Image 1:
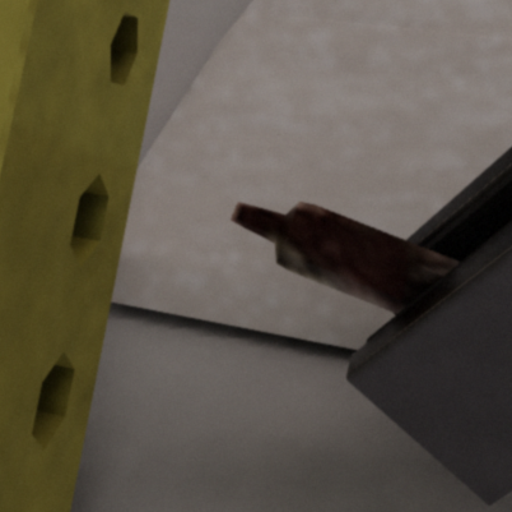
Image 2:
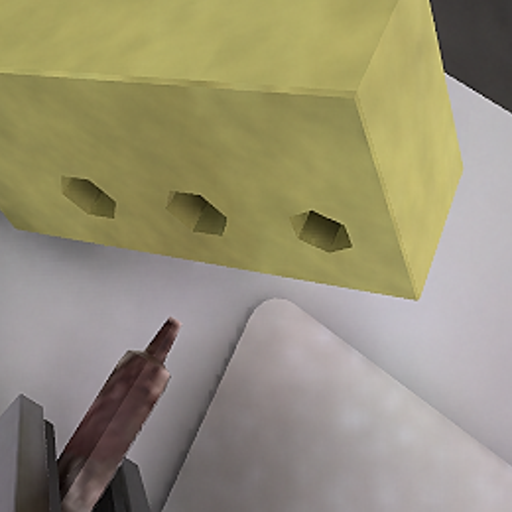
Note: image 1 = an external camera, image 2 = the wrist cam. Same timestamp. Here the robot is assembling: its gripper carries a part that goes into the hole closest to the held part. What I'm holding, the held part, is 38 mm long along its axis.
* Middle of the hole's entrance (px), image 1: (90, 219)
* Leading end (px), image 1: (234, 211)
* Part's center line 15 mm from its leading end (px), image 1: (349, 256)
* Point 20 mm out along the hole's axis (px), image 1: (248, 249)
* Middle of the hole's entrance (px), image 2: (196, 213)
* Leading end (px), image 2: (176, 320)
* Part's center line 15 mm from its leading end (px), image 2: (118, 415)
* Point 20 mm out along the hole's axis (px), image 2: (136, 324)
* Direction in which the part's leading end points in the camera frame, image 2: [0.49, -0.80, 0.35]
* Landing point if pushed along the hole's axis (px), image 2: (223, 228)
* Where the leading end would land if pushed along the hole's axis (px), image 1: (104, 187)

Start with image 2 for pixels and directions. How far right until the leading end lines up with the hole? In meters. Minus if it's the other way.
-0.0047

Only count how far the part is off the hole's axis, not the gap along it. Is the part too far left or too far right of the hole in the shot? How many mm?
Right, 4.7 mm

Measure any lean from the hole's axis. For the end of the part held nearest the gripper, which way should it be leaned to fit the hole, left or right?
right

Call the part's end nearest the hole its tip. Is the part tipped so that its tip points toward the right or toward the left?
Its tip points toward the right.

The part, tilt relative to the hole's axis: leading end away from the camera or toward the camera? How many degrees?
14.1° toward

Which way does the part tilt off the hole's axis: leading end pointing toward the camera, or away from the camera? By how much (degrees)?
14.1° toward
